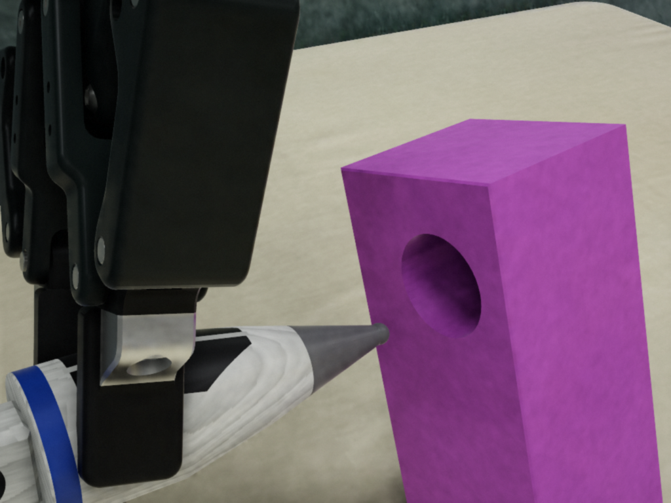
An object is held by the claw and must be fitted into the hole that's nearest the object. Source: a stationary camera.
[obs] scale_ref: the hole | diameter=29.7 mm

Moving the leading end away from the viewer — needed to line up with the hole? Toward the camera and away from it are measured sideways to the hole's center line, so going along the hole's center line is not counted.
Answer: No
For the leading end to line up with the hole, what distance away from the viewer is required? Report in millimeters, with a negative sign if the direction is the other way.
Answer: -14.8
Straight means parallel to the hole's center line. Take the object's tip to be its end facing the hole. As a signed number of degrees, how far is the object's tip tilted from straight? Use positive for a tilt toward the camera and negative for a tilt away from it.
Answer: +4°
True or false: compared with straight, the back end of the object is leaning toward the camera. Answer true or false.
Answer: false
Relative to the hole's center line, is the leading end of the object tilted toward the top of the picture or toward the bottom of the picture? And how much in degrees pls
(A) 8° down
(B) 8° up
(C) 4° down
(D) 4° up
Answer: A
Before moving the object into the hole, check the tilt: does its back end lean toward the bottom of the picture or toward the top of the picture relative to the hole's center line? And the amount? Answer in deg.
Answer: Up, 8°
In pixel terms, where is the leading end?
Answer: [387, 330]
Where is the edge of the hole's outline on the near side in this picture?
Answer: [471, 269]
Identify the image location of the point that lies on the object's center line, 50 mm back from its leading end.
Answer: [220, 386]
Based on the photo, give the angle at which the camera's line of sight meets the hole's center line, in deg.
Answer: 52°
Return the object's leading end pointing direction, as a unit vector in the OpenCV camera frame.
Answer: [0.85, -0.24, 0.47]
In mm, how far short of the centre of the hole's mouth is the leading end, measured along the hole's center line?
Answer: 11.4 mm
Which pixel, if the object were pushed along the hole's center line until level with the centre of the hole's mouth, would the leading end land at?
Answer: [417, 315]
